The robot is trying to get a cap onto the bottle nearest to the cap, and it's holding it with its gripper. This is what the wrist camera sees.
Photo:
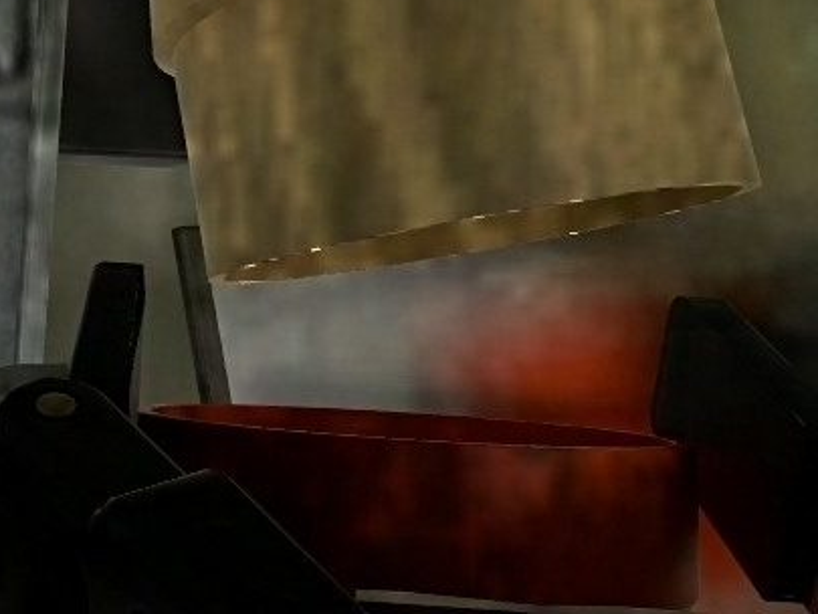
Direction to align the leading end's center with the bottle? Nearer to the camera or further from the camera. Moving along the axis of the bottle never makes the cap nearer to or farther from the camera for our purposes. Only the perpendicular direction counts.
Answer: Nearer

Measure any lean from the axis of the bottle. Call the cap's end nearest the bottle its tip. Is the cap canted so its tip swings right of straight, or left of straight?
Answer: Right

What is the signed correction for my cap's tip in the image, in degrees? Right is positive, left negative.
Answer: -12°

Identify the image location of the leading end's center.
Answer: (401, 421)

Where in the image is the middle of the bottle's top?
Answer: (467, 240)

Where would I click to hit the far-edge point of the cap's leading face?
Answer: (406, 411)

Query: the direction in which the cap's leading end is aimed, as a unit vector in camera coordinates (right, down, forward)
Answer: [0.05, -0.98, 0.19]

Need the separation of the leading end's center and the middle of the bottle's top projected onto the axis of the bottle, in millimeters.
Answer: 22.1

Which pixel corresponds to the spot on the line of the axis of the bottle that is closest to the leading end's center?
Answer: (504, 415)

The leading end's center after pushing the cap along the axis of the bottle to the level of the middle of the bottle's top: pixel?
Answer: (370, 263)
